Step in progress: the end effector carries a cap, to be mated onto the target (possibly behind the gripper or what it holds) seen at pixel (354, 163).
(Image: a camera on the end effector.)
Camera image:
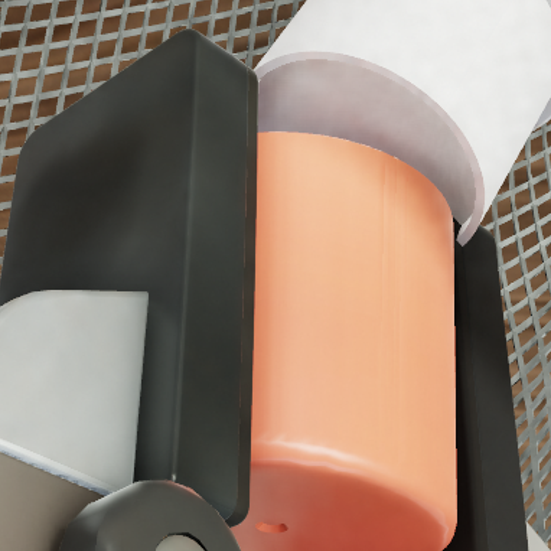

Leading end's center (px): x=288, y=225
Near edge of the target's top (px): x=410, y=81
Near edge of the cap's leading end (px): x=348, y=137
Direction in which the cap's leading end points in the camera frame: [0.09, -0.83, 0.56]
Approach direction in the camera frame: [0.49, -0.63, 0.61]
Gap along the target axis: 7.6 mm
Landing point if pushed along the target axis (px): x=327, y=167
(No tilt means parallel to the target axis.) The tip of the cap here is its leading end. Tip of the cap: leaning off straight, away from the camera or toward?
Toward
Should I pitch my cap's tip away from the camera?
Yes.
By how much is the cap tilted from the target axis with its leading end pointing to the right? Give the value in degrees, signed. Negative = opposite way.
-26
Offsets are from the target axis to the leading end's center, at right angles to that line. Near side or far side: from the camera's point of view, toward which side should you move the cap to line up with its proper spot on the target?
Near side
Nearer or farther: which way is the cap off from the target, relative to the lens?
Farther
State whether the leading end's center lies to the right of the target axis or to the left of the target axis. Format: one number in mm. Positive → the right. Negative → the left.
-1.7
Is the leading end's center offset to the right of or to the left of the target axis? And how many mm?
Left, 1.7 mm
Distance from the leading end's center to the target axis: 2.8 mm
